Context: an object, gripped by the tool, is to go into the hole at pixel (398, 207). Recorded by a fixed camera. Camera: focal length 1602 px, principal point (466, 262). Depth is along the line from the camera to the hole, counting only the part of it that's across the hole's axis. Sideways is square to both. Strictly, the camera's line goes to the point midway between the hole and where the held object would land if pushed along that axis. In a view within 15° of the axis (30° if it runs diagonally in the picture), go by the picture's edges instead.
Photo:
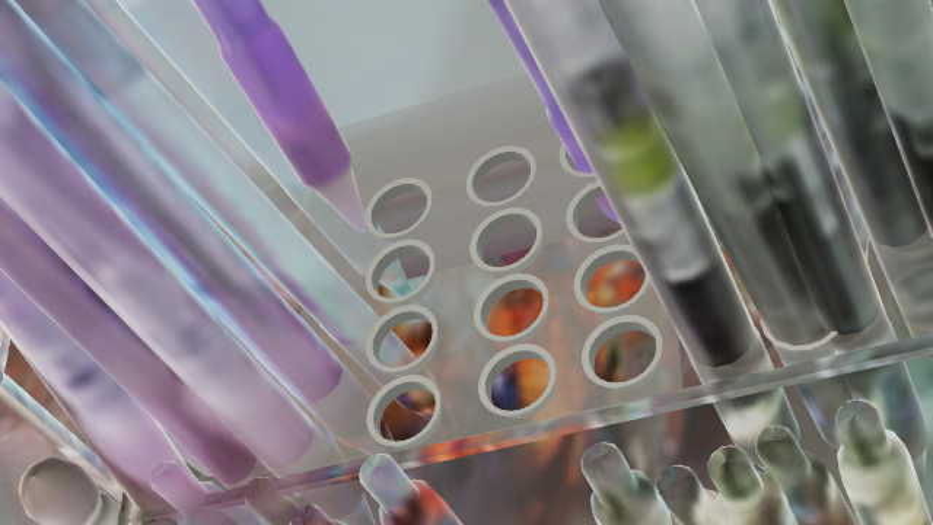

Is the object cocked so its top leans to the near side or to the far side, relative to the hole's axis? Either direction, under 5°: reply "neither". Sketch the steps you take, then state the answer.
If it were straight, the object would be seen about 46° from end-on
It's seen about 59° from end-on
Its top leans 59 - 46 = 13° to the far side, so its lower end points to the near side
Answer: far side
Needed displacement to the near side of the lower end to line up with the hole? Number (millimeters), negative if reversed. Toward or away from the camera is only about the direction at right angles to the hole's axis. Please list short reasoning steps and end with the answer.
Lower end at (364, 232), hole at (398, 207)
Gap along the axis ≈ 3.7 mm
Pushed straight in, it lands at (373, 243)
Its miss has a component of 14.0 px to the near side
Scale that way ≈ 3.77 px/mm
Offset = 14.0 / 3.77 = 3.7 mm
Answer: -3.7
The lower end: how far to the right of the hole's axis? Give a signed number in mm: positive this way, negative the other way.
-7.7
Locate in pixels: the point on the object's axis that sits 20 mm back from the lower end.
(314, 147)
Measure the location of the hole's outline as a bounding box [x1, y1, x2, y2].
[370, 182, 426, 232]
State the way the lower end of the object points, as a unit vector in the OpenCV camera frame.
[0.40, 0.73, 0.55]
